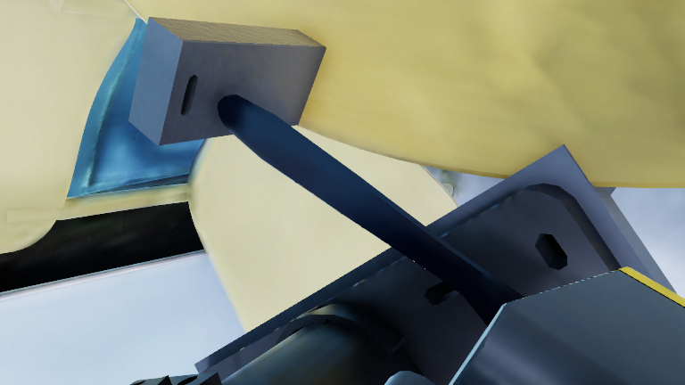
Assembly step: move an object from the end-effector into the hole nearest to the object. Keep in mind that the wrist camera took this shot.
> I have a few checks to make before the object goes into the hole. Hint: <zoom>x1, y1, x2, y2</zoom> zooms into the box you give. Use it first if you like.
<zoom>130, 20, 330, 220</zoom>
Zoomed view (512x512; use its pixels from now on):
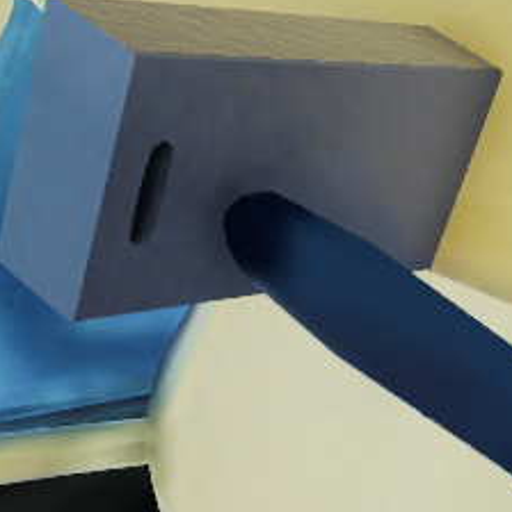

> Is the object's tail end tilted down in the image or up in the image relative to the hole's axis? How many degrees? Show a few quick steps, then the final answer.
Leading end at (233, 215)
30 mm back along its center line: (419, 353)
If it were straight, that would be at (418, 352)
The difference has a component of 0.5 px down in the image
At about 9.5 px/mm, that's 0.5 / 9.5 = 0.1 mm
Its tail end leans asin(0.1 / 30) = 0° that way
Answer: 0 degrees

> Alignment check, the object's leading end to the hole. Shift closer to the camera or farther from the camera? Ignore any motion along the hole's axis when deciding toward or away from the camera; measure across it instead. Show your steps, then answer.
Leading end at (233, 215), hole at (151, 194)
Gap along the axis ≈ 2.3 mm
Pushed straight in, it lands at (220, 205)
Its miss has a component of 61.3 px farther from the camera
Scale that way ≈ 6.22 px/mm
Offset = 61.3 / 6.22 = 9.9 mm
Answer: Closer

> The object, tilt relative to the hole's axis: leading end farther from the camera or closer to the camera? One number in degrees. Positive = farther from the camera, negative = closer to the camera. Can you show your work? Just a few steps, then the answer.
Leading end at (233, 215)
30 mm back along its center line: (419, 353)
If it were straight, that would be at (418, 352)
The difference has a component of 0.9 px farther from the camera
At about 4.71 px/mm, that's 0.9 / 4.71 = 0.2 mm
Its tail end leans asin(0.2 / 30) = 0° that way
Answer: 0

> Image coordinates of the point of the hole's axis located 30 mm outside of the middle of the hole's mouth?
(341, 339)
